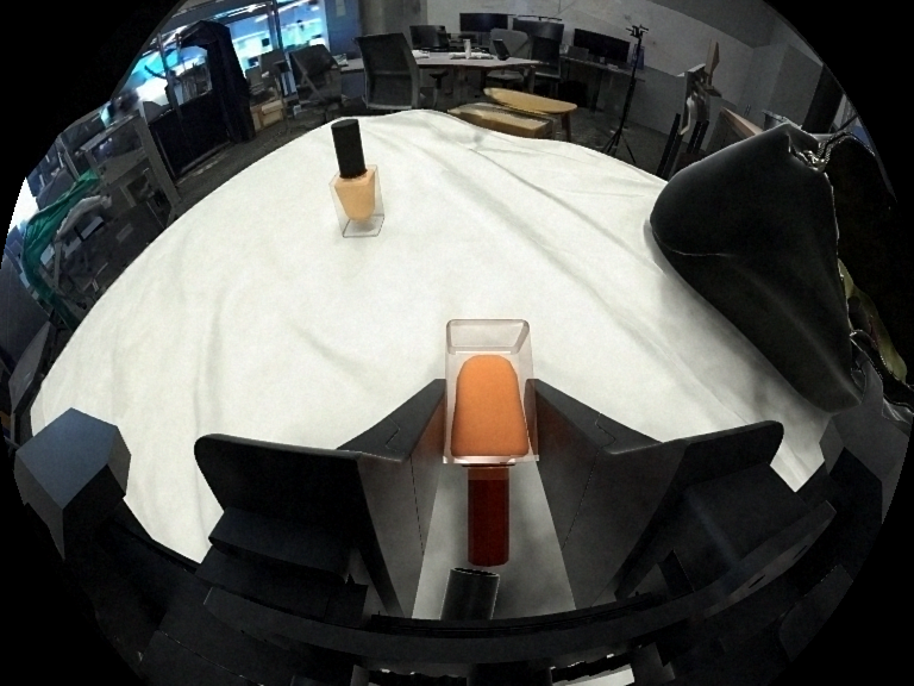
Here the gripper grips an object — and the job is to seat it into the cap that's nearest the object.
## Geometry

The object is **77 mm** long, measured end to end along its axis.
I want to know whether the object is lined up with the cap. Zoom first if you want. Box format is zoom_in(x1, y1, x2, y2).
zoom_in(370, 410, 580, 620)
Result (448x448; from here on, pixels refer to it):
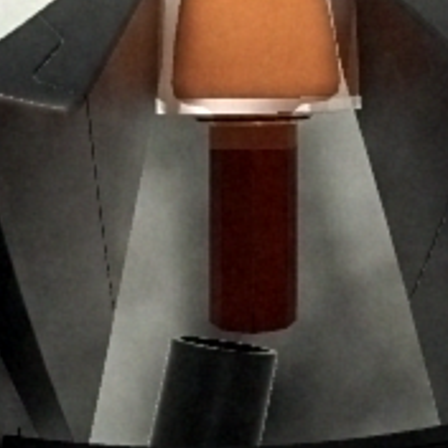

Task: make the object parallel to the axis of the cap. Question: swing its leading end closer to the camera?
Yes

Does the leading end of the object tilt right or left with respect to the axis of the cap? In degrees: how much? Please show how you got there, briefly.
Leading end at (252, 321)
30 mm back along its center line: (252, 130)
If it were straight, that would be at (282, 136)
The difference has a component of 30.0 px left
At about 6.55 px/mm, that's 30.0 / 6.55 = 4.6 mm
Its tail end leans asin(4.6 / 30) = 9° that way, so its leading end points right
Answer: Right, 9°

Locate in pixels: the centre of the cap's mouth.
(224, 344)

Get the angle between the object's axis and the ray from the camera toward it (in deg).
73°

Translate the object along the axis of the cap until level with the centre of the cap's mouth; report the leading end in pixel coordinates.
(247, 352)
